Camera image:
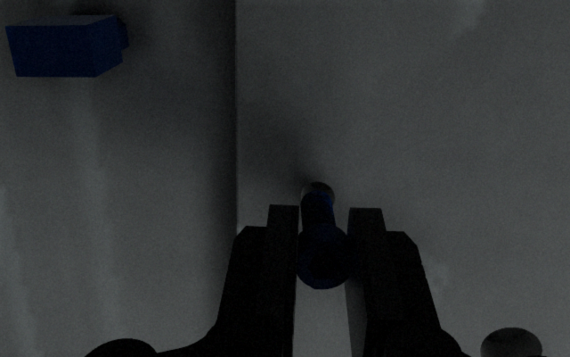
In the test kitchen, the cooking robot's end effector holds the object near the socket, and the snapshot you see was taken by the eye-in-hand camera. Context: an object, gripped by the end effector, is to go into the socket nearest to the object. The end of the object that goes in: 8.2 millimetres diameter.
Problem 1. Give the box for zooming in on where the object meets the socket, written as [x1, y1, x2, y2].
[250, 130, 390, 270]
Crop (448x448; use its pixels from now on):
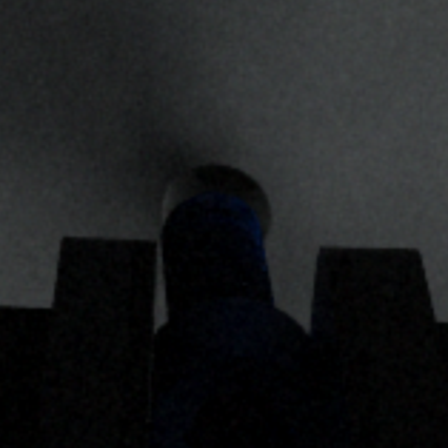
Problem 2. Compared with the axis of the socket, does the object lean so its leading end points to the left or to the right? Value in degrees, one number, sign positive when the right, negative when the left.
-10
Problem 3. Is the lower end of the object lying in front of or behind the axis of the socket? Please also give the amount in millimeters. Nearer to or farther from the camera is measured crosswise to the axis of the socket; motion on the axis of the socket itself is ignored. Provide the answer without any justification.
0 mm
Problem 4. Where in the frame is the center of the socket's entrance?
[216, 214]
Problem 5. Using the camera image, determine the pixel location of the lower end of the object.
[210, 234]
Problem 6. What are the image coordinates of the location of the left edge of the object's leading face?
[160, 227]
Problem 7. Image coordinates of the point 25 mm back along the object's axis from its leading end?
[234, 408]
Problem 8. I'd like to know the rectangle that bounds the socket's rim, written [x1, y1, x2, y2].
[163, 166, 269, 262]
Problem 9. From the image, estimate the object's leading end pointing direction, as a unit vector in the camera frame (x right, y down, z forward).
[-0.02, -0.45, 0.89]
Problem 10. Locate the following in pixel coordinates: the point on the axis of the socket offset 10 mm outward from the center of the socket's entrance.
[203, 269]
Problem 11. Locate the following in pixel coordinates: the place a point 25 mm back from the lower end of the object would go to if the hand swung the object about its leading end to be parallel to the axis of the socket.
[172, 395]
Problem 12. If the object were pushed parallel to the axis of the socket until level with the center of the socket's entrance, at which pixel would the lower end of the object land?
[216, 210]
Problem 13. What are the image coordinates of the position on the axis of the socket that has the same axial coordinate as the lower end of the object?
[210, 239]
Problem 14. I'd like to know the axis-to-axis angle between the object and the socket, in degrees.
10°
